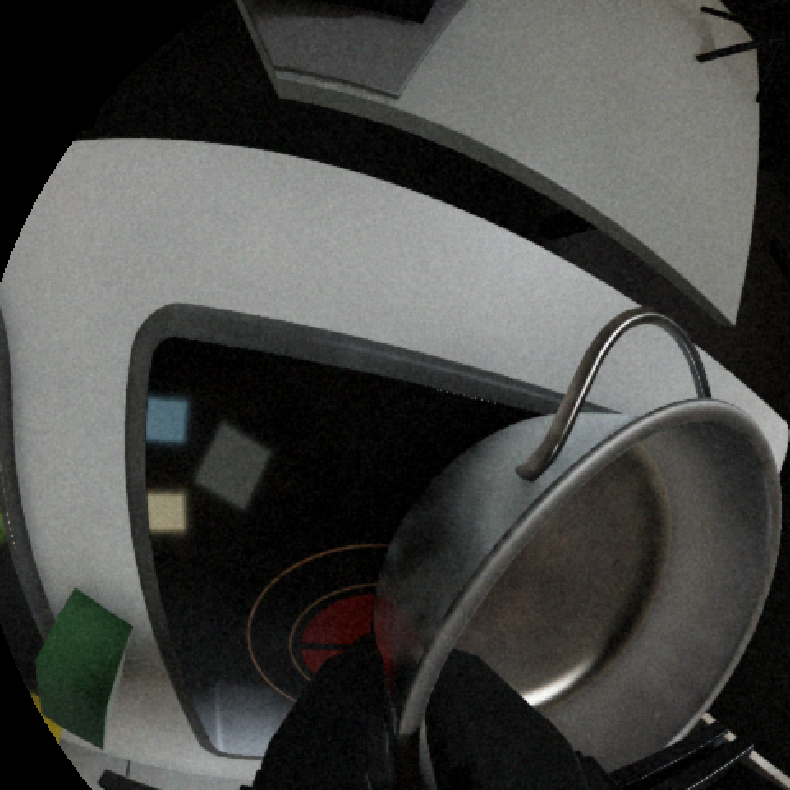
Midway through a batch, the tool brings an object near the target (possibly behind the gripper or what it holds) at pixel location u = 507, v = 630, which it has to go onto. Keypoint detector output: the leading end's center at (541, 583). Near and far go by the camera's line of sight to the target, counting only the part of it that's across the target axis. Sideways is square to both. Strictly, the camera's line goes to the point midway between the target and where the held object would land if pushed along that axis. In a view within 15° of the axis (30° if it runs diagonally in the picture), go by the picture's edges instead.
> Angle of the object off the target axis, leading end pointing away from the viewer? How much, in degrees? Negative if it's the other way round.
8.1
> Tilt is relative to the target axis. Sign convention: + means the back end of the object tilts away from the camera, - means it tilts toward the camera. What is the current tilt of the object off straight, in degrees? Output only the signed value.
-8.1
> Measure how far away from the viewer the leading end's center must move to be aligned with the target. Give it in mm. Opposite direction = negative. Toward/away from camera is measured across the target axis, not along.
34.2
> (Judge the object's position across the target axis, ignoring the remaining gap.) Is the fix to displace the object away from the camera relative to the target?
Yes
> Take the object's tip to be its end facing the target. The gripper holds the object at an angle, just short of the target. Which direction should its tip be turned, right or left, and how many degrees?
Right, 5.5 degrees
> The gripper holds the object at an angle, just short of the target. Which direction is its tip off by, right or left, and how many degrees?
Left, 5.5 degrees
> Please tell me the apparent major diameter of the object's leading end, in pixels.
289 px
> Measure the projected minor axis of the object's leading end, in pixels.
218 px
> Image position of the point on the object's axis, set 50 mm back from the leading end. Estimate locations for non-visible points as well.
(656, 666)
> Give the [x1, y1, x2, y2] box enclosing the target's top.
[155, 328, 732, 752]
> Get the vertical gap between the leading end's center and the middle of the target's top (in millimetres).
18.4 mm
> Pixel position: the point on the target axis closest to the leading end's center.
(529, 659)
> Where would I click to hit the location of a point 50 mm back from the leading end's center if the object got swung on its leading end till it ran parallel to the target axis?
(647, 688)
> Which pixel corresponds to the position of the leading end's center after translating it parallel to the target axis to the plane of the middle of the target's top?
(514, 554)
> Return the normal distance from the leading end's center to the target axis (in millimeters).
40.0 mm
